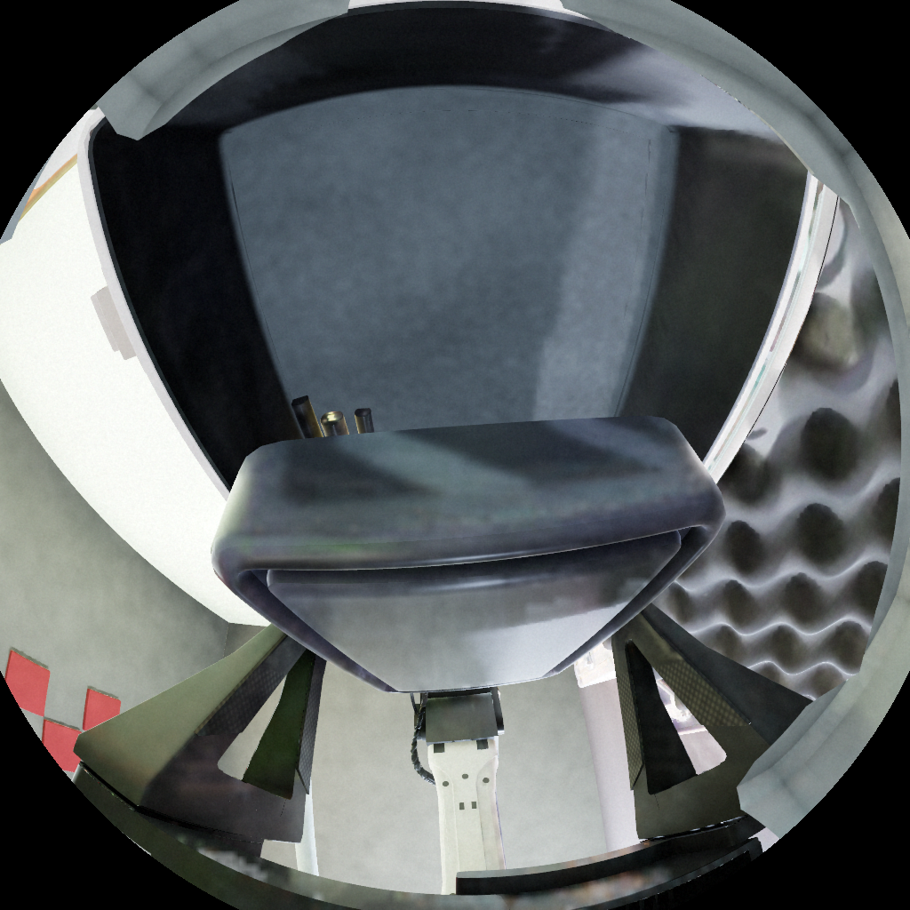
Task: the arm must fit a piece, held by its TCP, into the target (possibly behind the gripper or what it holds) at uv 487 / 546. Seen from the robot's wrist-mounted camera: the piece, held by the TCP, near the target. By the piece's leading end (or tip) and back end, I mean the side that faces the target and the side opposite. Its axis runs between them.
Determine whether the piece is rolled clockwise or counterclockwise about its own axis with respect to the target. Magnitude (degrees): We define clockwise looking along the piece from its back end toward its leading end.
1° clockwise

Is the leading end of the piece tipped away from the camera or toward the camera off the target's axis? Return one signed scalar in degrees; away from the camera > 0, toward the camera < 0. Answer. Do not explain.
1

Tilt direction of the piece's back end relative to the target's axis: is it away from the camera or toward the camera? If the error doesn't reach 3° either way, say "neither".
neither

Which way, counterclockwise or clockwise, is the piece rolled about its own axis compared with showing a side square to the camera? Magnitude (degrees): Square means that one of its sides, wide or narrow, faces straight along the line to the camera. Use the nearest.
3° clockwise

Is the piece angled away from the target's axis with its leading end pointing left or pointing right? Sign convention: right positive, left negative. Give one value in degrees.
0

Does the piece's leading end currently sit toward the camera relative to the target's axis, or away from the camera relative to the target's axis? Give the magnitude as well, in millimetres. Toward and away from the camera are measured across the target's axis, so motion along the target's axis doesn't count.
7 mm away

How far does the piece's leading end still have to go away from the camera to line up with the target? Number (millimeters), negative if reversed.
-7
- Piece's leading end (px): [468, 603]
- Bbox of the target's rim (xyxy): [87, 134, 813, 648]
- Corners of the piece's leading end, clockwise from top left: [213, 448], [702, 413], [551, 640], [378, 656]
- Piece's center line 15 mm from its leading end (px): [473, 648]
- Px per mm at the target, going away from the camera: 1.5
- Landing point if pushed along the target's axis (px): [462, 560]
